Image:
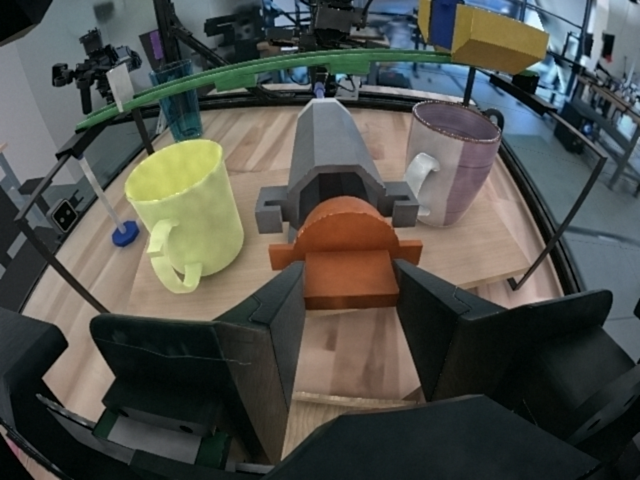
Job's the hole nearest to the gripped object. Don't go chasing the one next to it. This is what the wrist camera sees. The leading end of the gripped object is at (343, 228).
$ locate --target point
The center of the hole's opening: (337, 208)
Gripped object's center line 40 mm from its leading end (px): (350, 290)
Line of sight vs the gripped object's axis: 35.0 degrees
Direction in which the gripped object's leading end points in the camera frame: [0.00, -0.60, 0.80]
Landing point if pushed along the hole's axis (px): (341, 217)

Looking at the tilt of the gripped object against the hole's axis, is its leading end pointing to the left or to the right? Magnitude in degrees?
Right, 1.0 degrees

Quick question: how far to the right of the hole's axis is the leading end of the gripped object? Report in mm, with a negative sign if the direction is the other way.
1.6

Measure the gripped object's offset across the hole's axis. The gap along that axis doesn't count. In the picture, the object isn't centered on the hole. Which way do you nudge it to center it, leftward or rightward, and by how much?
Leftward, 1.6 mm

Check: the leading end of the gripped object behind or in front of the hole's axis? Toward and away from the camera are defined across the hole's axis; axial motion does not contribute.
Behind

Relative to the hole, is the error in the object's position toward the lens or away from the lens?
Away from the lens

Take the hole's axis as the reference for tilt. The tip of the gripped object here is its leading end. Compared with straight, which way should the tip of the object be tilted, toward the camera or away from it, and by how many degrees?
Toward the camera, 3.4°

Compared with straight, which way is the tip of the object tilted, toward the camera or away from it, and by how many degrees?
Away from the camera, 3.4°
